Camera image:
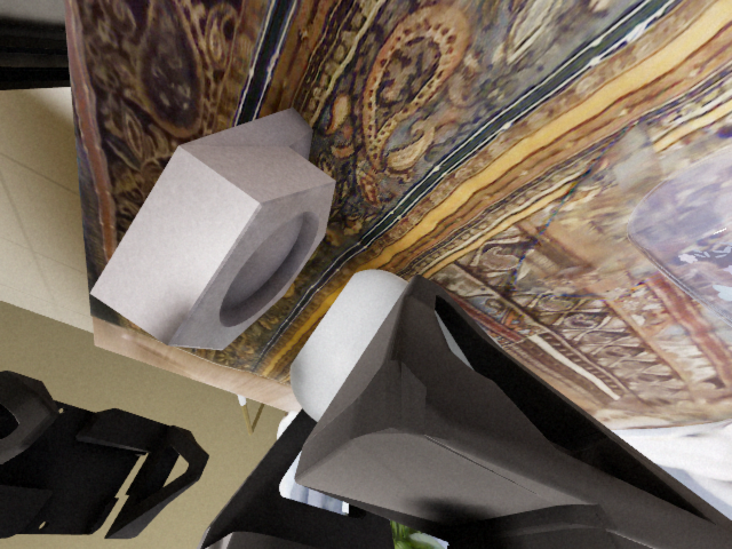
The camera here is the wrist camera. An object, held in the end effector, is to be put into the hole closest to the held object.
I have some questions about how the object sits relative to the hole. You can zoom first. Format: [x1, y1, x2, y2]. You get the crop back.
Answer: [50, 100, 440, 490]
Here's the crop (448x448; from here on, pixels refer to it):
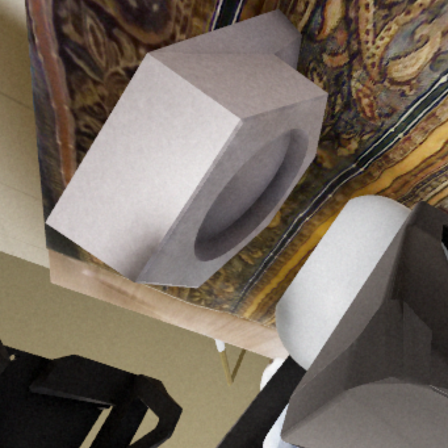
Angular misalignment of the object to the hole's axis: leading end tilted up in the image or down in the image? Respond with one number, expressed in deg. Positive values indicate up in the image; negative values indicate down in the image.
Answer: -0.9
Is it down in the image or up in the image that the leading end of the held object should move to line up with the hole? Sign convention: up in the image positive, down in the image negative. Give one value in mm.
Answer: 5.5
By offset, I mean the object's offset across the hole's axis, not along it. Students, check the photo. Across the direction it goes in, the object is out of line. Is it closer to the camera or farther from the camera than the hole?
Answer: Closer
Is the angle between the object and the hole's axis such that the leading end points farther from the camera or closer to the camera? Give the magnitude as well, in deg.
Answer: closer, 0.3 degrees
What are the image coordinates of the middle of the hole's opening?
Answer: (261, 195)
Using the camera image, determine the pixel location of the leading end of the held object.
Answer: (314, 249)
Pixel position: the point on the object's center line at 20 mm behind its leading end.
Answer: (357, 278)
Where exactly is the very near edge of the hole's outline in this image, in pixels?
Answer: (235, 173)
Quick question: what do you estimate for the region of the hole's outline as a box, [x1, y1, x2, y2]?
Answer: [194, 128, 308, 261]
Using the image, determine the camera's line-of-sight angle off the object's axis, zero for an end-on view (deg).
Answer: 89.5 degrees
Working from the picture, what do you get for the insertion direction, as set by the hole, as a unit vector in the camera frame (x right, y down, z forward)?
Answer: [-0.81, -0.58, -0.03]
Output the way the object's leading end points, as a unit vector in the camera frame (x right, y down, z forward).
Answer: [-0.82, -0.57, -0.04]
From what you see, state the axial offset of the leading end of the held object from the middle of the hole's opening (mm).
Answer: 31.8 mm
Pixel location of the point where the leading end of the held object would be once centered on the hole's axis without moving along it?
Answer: (323, 238)
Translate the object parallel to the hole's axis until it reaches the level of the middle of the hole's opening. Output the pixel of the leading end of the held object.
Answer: (247, 202)
